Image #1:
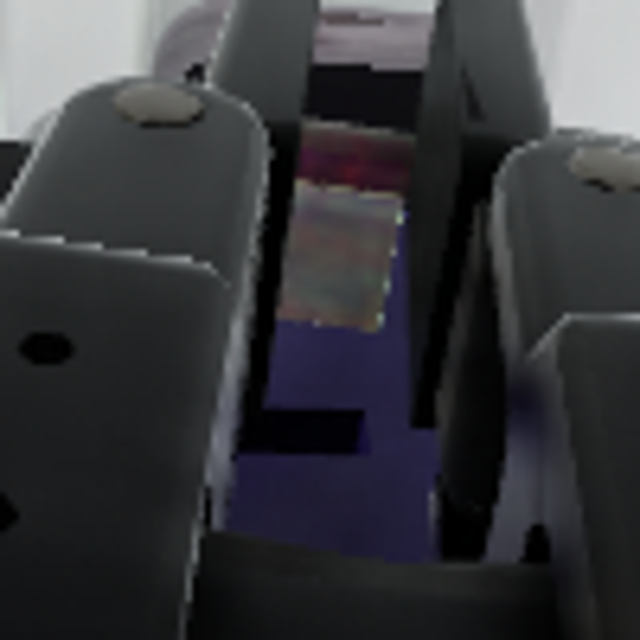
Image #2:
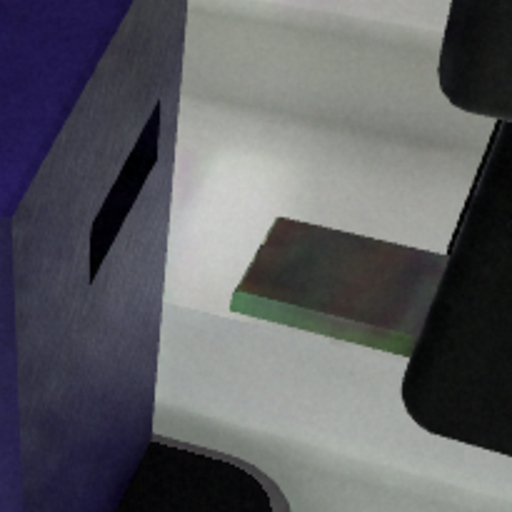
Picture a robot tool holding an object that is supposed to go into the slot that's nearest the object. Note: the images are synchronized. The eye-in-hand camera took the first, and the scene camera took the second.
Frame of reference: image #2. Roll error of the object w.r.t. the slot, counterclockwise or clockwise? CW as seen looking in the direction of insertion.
clockwise
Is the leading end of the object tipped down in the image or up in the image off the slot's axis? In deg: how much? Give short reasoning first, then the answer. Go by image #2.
Leading end at (252, 261)
10 mm back along its center line: (379, 293)
If it were straight, that would be at (380, 291)
The difference has a component of 2.0 px down in the image
At about 13.57 px/mm, that's 2.0 / 13.57 = 0.1 mm
Its back end leans asin(0.1 / 10) = 1° that way, so its leading end points up in the image
=> up, 1°
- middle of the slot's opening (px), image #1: (291, 430)
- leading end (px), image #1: (326, 321)
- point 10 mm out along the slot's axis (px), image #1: (302, 347)
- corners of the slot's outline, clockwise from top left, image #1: (212, 404), (363, 409), (372, 456), (215, 451)
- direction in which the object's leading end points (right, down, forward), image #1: [-0.19, 0.84, 0.51]
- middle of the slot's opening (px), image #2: (125, 192)
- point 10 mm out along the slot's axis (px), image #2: (244, 218)
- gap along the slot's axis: 11.7 mm
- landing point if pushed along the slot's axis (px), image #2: (113, 229)
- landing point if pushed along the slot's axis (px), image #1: (312, 417)
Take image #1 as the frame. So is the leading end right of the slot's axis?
yes
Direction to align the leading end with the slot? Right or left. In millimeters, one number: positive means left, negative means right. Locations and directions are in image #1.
1.8
